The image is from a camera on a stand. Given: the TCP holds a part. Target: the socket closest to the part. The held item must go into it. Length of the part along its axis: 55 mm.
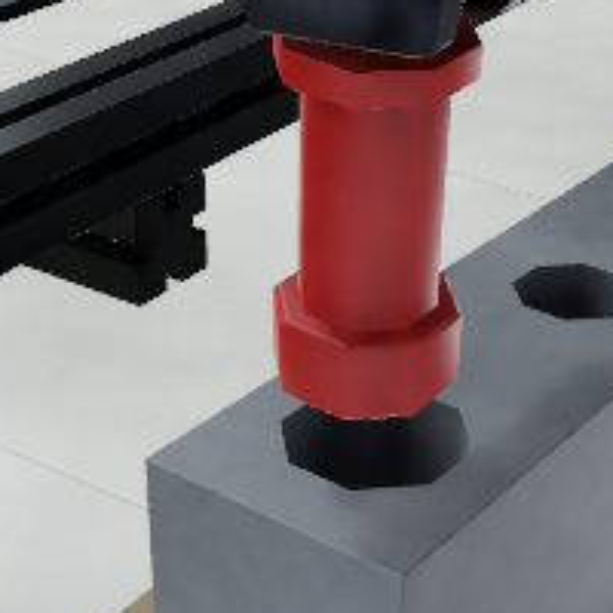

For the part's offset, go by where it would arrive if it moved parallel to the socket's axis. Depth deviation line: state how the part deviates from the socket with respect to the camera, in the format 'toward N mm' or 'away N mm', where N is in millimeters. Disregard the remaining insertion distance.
toward 6.5 mm

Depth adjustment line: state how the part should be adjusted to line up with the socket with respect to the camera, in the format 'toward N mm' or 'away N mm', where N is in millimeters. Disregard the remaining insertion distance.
away 6.5 mm

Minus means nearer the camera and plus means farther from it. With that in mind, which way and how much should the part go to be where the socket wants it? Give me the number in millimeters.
+6.5 mm

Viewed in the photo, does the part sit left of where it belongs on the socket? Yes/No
Yes

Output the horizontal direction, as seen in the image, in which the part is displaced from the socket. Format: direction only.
left

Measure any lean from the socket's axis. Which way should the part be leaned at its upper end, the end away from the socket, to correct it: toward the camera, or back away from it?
Back away from it
